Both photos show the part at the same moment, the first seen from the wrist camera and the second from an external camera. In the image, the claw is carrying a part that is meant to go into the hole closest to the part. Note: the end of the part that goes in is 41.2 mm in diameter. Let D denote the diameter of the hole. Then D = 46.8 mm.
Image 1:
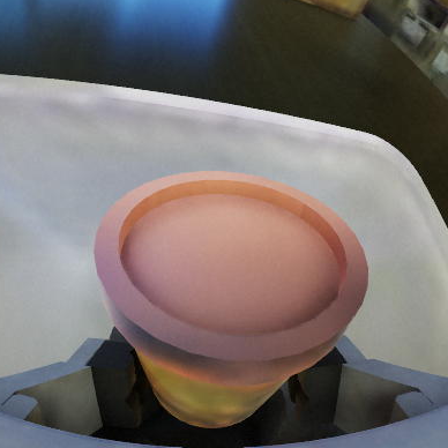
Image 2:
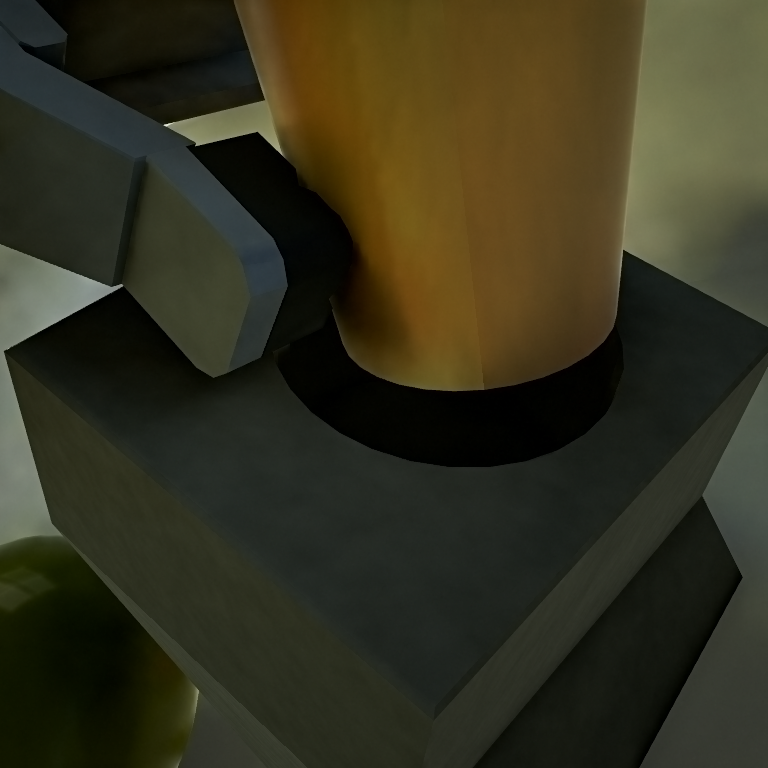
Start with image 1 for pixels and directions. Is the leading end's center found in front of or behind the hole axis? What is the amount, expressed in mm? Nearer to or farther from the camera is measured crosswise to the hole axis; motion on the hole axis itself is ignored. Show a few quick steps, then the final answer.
Image 1: leading end at [210, 374], hole at [206, 396]
Image 2: leading end at [476, 316], hole at [447, 330]
Let g be the gap along the axis, d the offset away from image 1's camera, and s the offset to the right in image 1
s ≈ -0.1 mm
In image 1 it looks 6.8 mm out along the axis: 0.66 g + 0.75 d = 6.8
In image 2 it looks 2.4 mm out along the axis: 0.75 g - 0.43 d - 0.51 s = 2.4
Solving: g = 5.5 mm, d = 4.2 mm
Answer: 4.2 mm behind

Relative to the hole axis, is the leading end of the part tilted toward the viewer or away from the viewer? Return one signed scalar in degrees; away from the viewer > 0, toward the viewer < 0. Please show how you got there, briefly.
If it were straight, the part would be seen about 45° from end-on
It's seen about 27° from end-on
Its back end leans 45 - 27 = 18° toward the viewer, so its leading end points away from the viewer
Answer: +18

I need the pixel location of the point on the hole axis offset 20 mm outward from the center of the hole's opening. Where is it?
[214, 348]

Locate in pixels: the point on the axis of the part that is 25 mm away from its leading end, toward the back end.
[218, 330]

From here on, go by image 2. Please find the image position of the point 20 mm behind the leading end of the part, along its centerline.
[461, 164]

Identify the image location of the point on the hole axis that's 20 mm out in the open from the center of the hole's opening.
[468, 205]

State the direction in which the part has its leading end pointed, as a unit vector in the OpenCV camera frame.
[0.14, 0.84, 0.52]

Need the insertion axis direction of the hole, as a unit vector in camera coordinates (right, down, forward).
[-0.08, 0.70, 0.71]

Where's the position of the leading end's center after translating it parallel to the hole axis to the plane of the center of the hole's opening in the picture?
[470, 347]

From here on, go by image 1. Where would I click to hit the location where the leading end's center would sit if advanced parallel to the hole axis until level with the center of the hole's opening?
[208, 386]

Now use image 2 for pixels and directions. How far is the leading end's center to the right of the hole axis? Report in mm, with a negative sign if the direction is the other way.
+3.3
